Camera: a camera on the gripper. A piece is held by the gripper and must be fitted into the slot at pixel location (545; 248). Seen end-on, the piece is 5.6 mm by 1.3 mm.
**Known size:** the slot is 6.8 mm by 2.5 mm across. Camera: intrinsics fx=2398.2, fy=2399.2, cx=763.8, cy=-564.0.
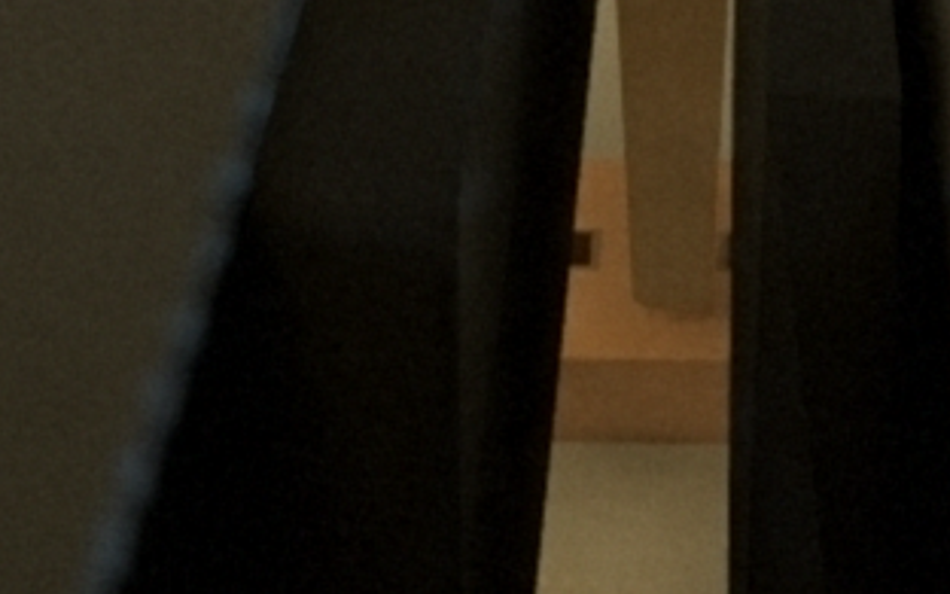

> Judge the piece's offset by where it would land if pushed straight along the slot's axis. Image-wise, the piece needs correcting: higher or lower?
Higher
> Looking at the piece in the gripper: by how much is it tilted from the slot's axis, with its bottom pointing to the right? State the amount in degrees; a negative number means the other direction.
-1
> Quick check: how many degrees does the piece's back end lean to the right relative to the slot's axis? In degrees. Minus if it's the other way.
1
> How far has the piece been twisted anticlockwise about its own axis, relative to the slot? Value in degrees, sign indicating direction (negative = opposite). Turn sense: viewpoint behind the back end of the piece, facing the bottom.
-2
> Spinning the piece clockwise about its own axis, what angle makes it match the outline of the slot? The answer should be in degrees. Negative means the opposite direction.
-2
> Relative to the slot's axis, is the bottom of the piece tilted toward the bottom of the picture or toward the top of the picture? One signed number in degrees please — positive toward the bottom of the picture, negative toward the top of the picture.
-1
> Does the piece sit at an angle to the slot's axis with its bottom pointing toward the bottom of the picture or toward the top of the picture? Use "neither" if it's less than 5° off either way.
neither
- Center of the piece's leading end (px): (672, 302)
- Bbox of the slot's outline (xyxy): [499, 231, 592, 266]
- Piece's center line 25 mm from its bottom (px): (672, 209)
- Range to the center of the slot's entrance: 19.0 cm
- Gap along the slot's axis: 2.6 mm
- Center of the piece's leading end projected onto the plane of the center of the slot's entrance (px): (672, 311)
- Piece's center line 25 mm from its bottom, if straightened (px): (668, 201)
